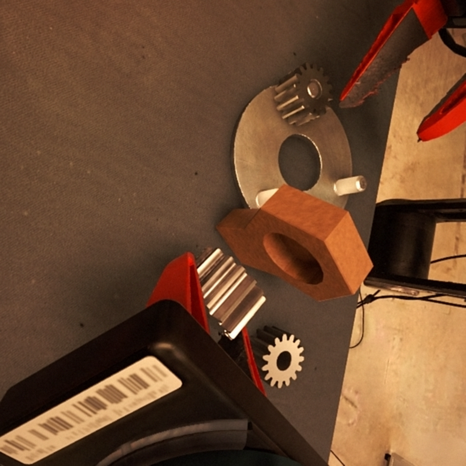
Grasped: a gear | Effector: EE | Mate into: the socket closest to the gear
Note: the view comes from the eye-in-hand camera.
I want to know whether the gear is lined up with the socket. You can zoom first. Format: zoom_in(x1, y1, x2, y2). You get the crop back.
zoom_in(170, 140, 380, 350)
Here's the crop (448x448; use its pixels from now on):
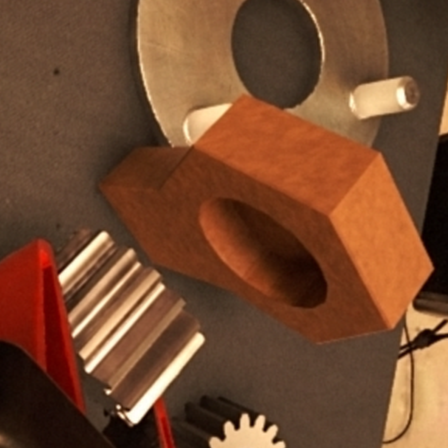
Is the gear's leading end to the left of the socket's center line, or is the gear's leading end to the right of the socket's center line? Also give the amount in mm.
left, 18.6 mm
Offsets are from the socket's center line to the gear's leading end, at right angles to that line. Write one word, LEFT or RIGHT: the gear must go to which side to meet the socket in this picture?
RIGHT
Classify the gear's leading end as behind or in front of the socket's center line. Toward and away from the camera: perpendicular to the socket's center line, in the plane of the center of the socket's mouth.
in front
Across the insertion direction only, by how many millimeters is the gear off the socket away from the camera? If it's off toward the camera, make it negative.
-11.4 mm
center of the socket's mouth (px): (259, 254)
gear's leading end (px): (137, 287)
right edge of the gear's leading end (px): (202, 344)
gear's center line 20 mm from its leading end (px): (83, 346)
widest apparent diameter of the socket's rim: 155 px
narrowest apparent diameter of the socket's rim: 66 px
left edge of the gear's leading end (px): (75, 231)
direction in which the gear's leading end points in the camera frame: [0.65, -0.66, 0.37]
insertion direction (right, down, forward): [0.65, -0.66, 0.37]
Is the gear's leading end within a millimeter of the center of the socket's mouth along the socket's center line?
no
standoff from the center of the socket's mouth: 34.5 mm
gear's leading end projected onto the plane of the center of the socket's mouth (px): (220, 196)
